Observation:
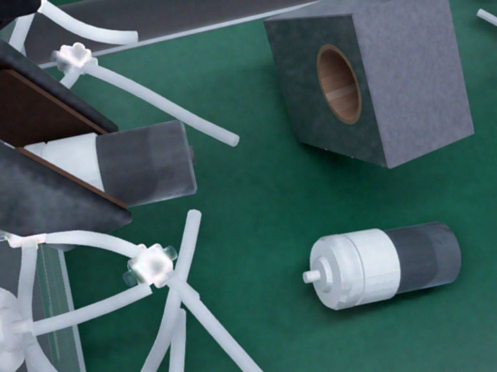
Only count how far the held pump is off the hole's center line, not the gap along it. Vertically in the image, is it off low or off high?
Low
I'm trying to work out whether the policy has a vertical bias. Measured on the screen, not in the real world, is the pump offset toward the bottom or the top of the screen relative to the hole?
Bottom
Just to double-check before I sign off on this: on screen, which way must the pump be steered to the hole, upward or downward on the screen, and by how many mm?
Upward, 5.2 mm
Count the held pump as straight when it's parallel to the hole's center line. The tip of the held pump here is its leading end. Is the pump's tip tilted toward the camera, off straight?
Yes.
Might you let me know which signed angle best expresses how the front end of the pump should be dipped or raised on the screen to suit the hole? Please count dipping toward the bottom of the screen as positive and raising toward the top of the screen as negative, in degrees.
-9.1°
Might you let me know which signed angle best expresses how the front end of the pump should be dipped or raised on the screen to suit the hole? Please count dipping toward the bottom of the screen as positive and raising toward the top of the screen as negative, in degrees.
-9.1°
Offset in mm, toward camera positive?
10.2 mm
